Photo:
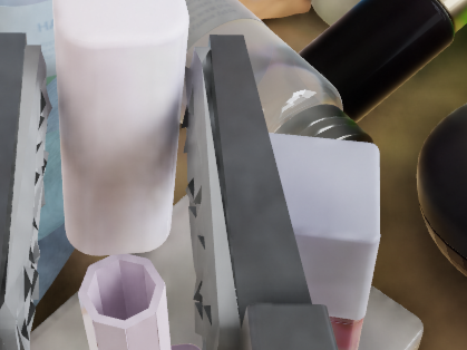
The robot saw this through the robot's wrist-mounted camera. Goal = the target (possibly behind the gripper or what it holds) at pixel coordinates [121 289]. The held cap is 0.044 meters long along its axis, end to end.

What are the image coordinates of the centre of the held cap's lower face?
[116, 210]
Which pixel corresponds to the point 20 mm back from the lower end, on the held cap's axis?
[117, 125]
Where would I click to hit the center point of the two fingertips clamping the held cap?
[116, 81]
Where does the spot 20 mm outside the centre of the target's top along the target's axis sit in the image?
[109, 214]
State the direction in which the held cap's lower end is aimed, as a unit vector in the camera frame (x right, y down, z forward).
[0.00, 0.74, 0.68]
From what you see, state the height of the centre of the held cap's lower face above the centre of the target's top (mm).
15.3 mm
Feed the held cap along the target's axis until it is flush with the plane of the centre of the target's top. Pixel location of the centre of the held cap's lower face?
[124, 266]
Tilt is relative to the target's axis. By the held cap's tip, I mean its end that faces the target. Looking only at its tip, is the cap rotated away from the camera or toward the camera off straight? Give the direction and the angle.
Away from the camera, 2°
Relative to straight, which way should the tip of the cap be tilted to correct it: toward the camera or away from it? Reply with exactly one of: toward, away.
toward
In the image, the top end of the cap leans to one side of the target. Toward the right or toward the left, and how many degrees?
Toward the right, 6°
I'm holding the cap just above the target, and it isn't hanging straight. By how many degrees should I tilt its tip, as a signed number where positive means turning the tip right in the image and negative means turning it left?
6°
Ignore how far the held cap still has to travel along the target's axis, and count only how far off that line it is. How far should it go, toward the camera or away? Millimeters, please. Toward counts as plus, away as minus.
+4.1 mm
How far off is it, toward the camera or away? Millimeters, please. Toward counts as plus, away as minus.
-4.1 mm
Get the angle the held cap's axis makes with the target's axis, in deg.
6°
